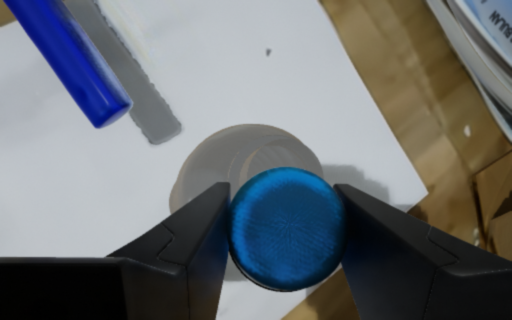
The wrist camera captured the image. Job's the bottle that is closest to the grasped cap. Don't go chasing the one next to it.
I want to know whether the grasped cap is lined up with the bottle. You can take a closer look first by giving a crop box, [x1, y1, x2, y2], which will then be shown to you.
[180, 70, 430, 320]
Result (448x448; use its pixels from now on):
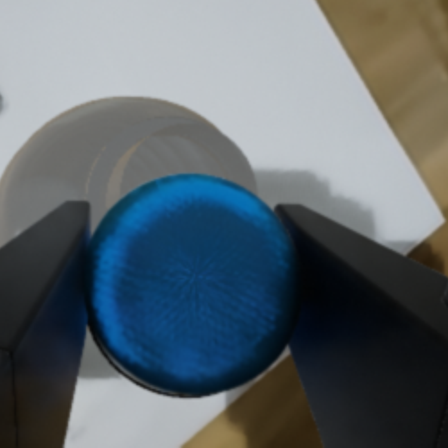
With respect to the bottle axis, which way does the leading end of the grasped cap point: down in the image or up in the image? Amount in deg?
13.2° down
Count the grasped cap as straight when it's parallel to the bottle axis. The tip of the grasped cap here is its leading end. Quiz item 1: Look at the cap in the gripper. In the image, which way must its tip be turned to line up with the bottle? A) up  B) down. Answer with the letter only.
A
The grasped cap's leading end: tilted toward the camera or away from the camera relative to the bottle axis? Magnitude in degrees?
15.2° away
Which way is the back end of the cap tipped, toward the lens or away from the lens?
Toward the lens
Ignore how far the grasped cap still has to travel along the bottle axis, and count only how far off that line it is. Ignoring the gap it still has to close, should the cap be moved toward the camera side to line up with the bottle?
No
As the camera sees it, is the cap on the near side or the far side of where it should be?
the near side
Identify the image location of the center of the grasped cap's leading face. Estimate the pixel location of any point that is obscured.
(182, 293)
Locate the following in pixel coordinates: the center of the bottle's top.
(191, 195)
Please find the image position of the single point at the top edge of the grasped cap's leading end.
(188, 197)
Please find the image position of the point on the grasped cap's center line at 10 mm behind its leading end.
(190, 283)
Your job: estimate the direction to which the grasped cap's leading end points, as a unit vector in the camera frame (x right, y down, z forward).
[-0.05, 0.33, 0.94]
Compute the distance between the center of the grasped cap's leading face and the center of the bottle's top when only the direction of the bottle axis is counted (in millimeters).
8
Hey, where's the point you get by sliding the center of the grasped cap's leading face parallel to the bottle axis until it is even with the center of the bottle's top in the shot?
(165, 288)
